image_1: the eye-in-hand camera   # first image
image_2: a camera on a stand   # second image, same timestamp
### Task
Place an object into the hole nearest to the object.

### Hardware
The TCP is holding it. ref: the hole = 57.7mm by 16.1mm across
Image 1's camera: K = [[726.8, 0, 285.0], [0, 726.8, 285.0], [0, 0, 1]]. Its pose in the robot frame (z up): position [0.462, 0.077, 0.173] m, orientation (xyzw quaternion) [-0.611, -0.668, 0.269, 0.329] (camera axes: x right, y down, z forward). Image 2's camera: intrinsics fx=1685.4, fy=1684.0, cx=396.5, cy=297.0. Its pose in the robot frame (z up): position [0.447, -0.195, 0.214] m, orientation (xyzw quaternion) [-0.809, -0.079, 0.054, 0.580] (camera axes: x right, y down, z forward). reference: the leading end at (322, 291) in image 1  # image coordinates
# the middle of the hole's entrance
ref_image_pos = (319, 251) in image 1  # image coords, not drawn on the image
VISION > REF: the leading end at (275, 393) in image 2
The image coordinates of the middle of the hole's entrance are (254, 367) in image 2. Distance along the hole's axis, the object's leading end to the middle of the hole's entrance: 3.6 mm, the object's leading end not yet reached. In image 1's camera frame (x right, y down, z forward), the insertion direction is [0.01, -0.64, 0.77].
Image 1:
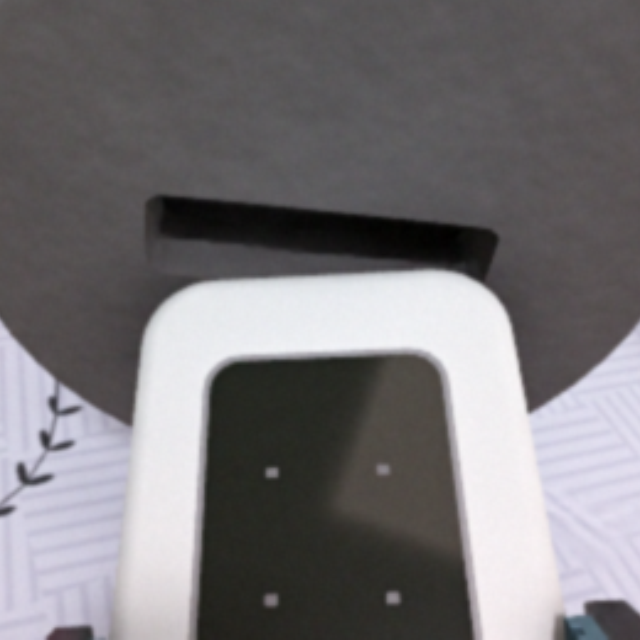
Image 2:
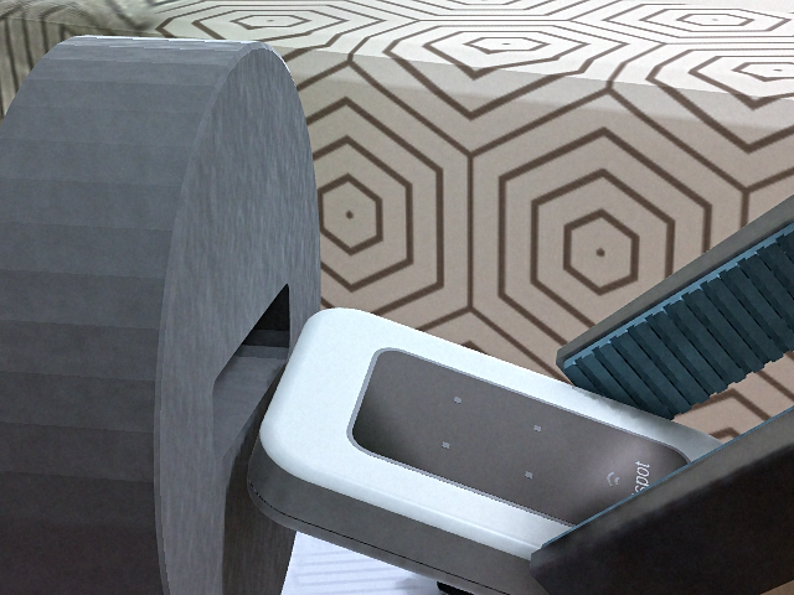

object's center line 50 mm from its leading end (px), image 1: (334, 618)
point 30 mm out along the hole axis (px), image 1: (324, 387)
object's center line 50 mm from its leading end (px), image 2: (527, 483)
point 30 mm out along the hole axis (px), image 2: (414, 377)
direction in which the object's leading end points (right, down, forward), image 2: [-0.94, -0.34, 0.00]
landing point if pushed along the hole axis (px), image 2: (257, 392)
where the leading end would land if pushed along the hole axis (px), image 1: (322, 278)
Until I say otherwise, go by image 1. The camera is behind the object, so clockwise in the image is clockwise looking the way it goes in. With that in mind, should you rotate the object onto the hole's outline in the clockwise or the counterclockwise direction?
Rotate it in the clockwise direction.
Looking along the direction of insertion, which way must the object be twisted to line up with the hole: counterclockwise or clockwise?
clockwise
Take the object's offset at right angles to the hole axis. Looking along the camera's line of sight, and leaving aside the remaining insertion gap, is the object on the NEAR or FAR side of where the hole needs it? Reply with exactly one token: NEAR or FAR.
FAR
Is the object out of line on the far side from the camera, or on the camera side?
On the far side from the camera, 5.7 mm.
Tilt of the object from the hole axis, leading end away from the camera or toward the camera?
toward
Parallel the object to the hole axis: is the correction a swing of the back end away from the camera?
no
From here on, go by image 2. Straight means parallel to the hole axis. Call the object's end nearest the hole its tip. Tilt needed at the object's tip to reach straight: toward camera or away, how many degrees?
Away, 10°
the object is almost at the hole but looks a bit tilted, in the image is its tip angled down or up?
its tip is angled up.
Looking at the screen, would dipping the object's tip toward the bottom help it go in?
Yes
